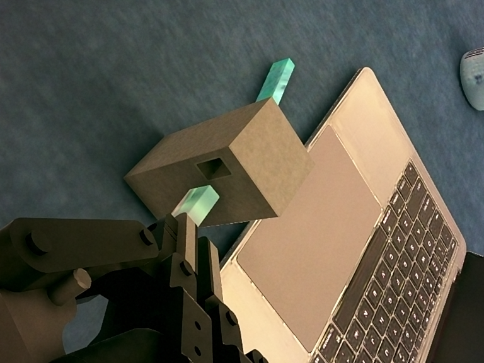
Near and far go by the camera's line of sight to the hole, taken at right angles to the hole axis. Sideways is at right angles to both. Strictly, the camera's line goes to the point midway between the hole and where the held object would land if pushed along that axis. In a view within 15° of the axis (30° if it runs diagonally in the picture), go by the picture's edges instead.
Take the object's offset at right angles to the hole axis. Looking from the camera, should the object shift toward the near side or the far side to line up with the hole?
Near side
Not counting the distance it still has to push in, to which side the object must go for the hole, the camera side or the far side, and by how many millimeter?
To the camera side, 10.0 mm.
